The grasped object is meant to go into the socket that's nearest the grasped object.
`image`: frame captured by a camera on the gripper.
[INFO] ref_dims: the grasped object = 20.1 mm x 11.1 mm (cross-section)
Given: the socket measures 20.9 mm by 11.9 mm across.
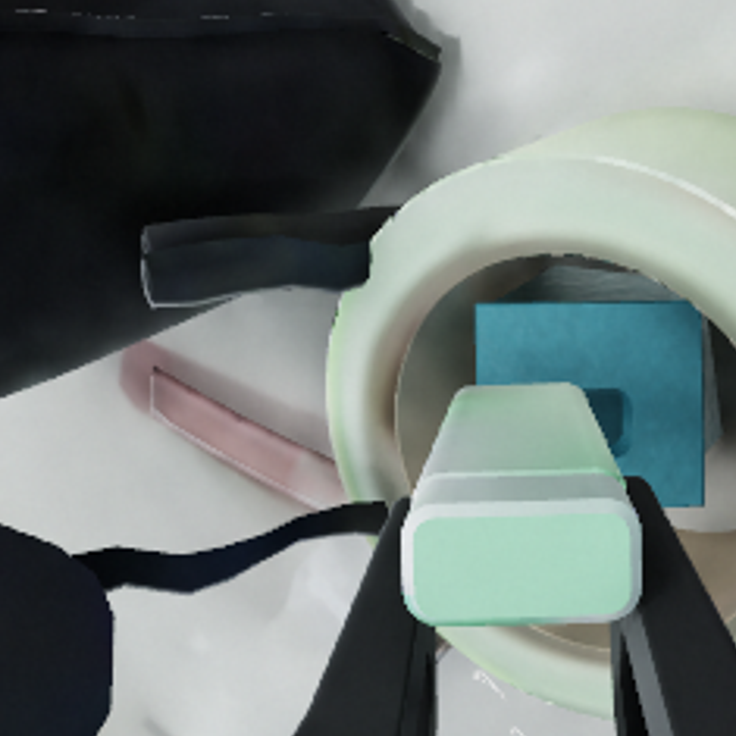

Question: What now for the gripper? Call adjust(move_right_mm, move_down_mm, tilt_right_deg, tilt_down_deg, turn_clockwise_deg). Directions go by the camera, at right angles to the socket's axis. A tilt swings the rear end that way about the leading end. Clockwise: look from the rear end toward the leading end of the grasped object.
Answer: adjust(8.4, 2.3, -1, -4, 1)
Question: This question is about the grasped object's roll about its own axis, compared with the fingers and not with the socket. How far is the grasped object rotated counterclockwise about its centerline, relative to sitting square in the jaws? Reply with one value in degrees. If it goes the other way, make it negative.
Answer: 0.1
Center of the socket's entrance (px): [570, 424]
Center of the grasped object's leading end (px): [519, 420]
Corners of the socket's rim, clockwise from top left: [507, 390], [632, 387], [632, 458], [508, 460]
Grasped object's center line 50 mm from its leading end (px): [520, 482]
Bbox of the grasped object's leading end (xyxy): [452, 382, 586, 456]
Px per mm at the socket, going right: 6.0
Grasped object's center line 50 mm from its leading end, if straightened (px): [515, 452]
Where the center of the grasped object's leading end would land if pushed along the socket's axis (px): [520, 411]
